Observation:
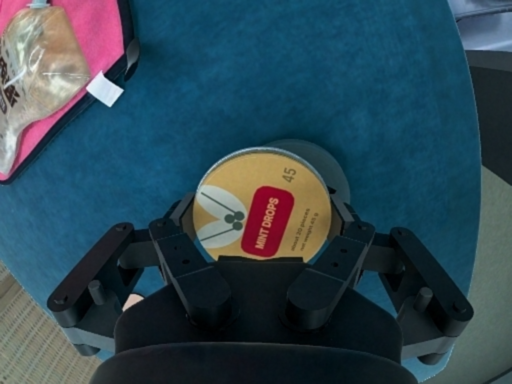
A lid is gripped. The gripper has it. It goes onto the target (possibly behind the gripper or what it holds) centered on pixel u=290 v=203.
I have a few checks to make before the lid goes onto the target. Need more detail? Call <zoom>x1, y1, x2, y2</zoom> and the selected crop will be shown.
<zoom>110, 60, 400, 350</zoom>
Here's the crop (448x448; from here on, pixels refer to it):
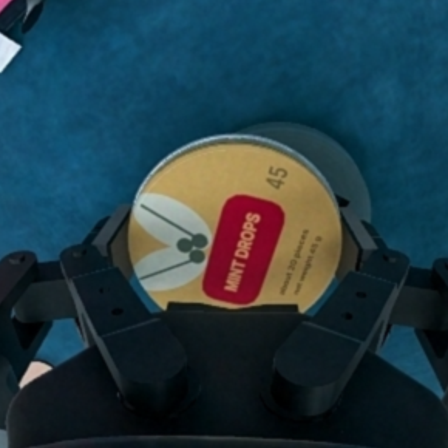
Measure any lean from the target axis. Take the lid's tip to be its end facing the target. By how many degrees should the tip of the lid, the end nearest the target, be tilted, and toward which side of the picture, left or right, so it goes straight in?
4° to the right
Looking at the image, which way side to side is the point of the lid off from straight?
Left
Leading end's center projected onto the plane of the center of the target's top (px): [238, 219]
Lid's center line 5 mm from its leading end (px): [234, 246]
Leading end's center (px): [234, 240]
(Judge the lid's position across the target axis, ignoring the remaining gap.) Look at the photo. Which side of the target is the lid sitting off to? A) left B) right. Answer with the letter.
A
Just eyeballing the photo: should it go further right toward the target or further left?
It should go further right.
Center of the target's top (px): [279, 221]
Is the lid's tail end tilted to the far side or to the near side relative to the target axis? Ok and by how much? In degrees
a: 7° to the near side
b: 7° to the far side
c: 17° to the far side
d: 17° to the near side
a
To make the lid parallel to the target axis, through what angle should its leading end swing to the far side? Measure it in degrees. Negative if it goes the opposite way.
-7
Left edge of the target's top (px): [186, 215]
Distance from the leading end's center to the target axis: 16.1 mm
